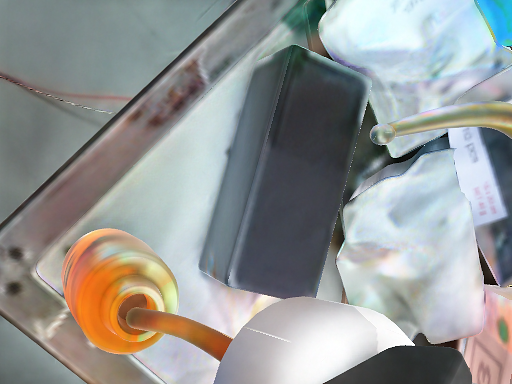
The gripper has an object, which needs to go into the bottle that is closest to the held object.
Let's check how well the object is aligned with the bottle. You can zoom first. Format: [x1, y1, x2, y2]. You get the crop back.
[80, 260, 190, 370]
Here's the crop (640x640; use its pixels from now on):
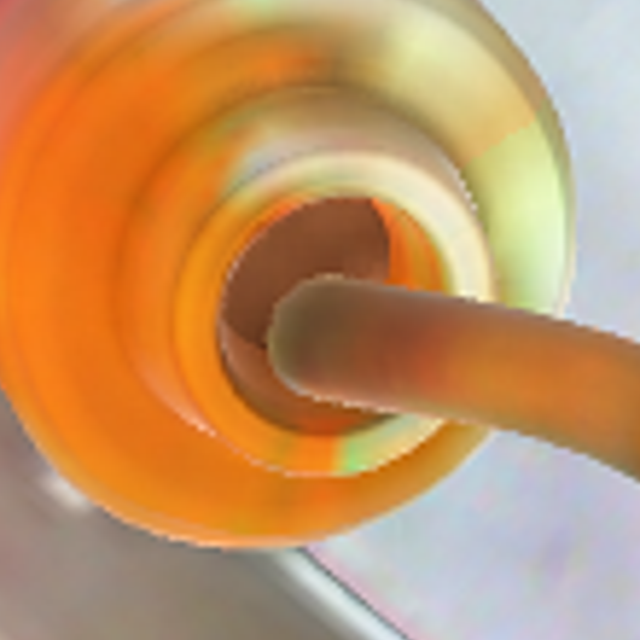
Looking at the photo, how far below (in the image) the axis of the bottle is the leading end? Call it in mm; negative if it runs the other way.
-3
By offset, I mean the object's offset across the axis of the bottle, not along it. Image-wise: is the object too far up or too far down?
Too far up
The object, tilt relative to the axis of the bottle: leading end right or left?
Left
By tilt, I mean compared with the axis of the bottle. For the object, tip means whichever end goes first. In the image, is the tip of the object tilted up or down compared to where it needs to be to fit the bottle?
down
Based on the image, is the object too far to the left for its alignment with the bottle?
Yes
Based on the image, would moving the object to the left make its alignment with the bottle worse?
Yes
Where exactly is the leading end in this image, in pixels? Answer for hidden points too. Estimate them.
[321, 333]
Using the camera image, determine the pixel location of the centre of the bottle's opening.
[339, 314]
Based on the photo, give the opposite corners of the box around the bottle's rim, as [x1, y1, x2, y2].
[221, 196, 452, 431]
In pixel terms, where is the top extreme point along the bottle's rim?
[338, 196]
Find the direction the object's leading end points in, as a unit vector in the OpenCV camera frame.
[-0.54, 0.06, 0.84]
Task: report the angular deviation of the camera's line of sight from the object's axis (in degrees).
21.7
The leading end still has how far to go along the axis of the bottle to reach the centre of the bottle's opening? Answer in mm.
18 mm
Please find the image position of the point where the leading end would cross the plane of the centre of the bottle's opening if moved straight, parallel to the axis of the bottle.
[273, 266]
